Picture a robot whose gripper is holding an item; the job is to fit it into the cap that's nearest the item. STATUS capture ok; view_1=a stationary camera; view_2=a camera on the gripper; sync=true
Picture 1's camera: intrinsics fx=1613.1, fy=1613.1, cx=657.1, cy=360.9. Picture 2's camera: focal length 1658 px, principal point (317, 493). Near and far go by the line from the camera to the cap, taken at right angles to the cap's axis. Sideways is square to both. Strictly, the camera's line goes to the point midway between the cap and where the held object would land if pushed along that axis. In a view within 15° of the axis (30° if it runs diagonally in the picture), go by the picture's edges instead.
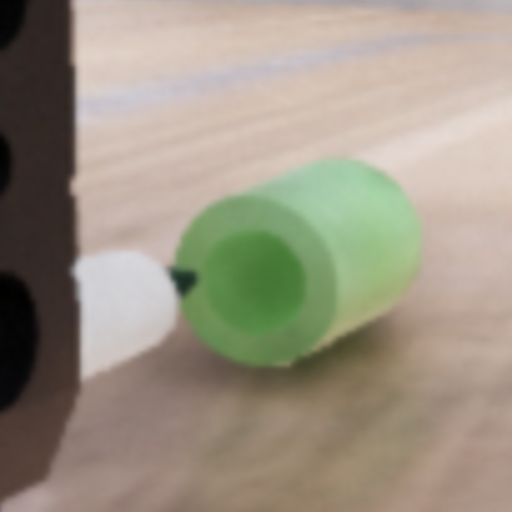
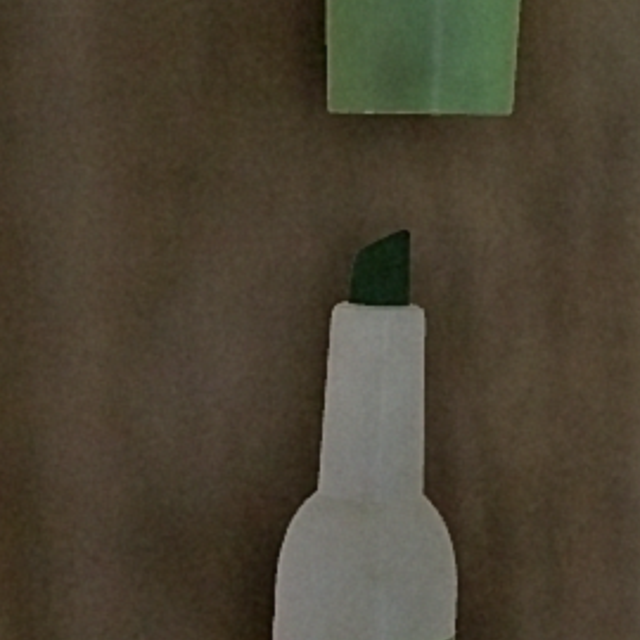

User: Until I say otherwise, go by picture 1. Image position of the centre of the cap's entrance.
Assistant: (254, 282)

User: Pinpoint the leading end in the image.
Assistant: (182, 282)

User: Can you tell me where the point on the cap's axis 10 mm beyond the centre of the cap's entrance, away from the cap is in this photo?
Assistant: (206, 305)

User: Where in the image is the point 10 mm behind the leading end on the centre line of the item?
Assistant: (122, 301)

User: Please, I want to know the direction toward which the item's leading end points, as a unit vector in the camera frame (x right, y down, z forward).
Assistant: [0.18, -0.20, 0.96]

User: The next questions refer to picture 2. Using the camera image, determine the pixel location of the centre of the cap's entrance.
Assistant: (419, 113)

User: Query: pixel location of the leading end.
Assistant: (391, 228)

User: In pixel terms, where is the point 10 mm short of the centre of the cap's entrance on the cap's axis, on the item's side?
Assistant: (416, 232)

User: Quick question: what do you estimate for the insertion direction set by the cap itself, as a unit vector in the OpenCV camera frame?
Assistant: [0.02, -0.98, -0.22]

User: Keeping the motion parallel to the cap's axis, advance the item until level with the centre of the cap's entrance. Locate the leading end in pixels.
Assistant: (394, 112)

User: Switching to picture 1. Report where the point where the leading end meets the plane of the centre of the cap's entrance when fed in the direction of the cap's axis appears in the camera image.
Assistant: (230, 261)

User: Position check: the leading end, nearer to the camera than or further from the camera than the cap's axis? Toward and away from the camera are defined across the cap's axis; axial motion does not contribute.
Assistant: further

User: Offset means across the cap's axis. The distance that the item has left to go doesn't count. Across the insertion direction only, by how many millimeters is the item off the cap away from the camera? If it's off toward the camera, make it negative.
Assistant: +1.2 mm
